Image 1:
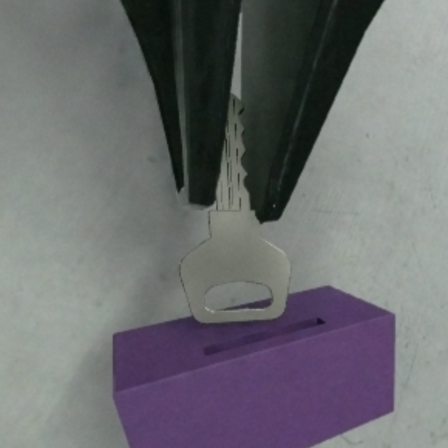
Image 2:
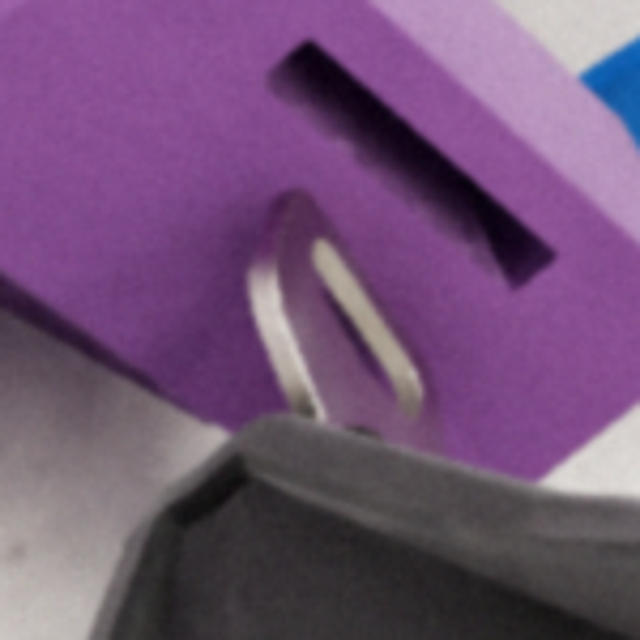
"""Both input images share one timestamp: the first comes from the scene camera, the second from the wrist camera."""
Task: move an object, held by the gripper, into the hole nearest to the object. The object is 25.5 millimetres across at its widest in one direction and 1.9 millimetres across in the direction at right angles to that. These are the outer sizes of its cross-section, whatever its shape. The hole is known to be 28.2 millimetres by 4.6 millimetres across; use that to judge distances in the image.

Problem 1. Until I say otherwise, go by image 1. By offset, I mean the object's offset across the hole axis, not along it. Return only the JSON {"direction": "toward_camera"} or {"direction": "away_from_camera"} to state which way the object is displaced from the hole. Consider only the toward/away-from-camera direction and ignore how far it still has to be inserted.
{"direction": "away_from_camera"}
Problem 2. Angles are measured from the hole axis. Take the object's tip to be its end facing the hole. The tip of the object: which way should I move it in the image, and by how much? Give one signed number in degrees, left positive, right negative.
-5°
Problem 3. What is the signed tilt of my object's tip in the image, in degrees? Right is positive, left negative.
-5°
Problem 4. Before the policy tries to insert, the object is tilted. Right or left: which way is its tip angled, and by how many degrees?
Left, 5 degrees
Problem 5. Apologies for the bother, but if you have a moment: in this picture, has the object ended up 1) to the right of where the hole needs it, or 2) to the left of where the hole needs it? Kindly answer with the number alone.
2
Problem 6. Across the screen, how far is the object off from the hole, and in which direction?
5.5 mm to the left
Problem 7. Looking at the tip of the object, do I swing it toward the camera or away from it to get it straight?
Away
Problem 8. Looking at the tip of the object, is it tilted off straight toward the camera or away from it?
Toward
